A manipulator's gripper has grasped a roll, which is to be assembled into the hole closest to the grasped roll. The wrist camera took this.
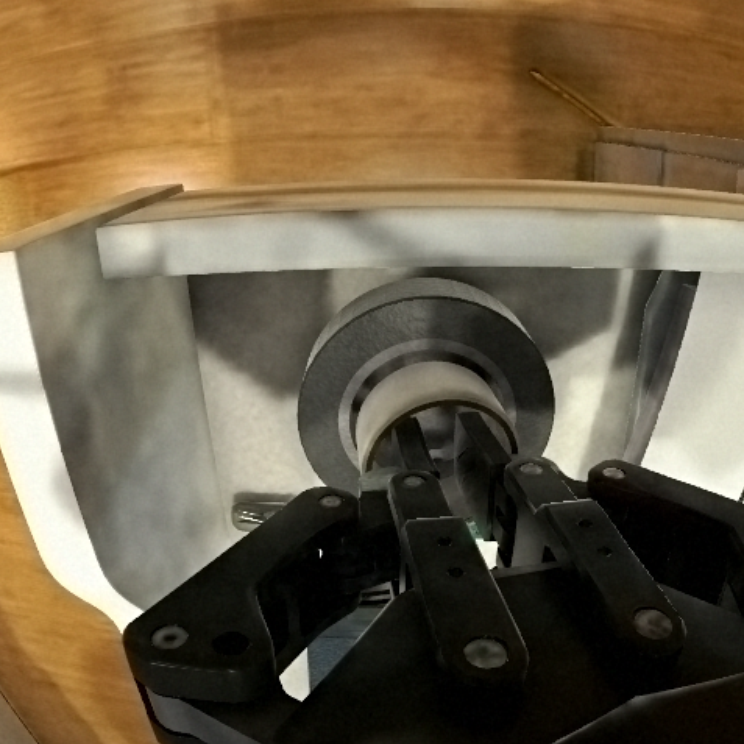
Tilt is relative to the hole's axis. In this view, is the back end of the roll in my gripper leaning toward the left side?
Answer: No
